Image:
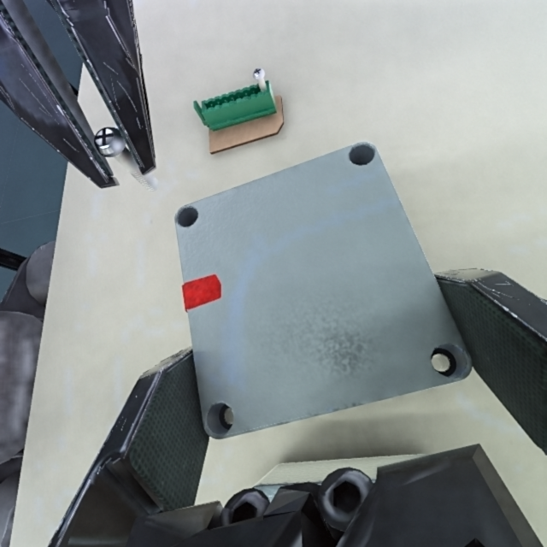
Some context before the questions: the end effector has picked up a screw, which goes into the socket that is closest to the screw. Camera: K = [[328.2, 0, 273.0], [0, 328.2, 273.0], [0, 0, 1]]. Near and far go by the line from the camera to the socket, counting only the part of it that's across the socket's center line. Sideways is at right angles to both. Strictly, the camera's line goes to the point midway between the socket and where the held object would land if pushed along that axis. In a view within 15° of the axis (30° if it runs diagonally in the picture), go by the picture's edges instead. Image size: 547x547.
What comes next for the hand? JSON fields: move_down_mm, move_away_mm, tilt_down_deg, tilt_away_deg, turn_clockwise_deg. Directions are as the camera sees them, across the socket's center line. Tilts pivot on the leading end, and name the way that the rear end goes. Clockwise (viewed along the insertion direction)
{"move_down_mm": 0.0, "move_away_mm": 0.5, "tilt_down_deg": 2, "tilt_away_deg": 9, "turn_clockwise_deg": 0}
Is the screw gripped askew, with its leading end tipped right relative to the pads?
Yes
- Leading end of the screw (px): [153, 186]
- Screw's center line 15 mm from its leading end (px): [126, 158]
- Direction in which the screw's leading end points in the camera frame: [0.12, 0.22, 0.97]
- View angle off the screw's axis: 38°
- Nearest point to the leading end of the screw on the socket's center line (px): [153, 185]
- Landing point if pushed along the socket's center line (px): [188, 217]
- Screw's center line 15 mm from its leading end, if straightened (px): [119, 154]
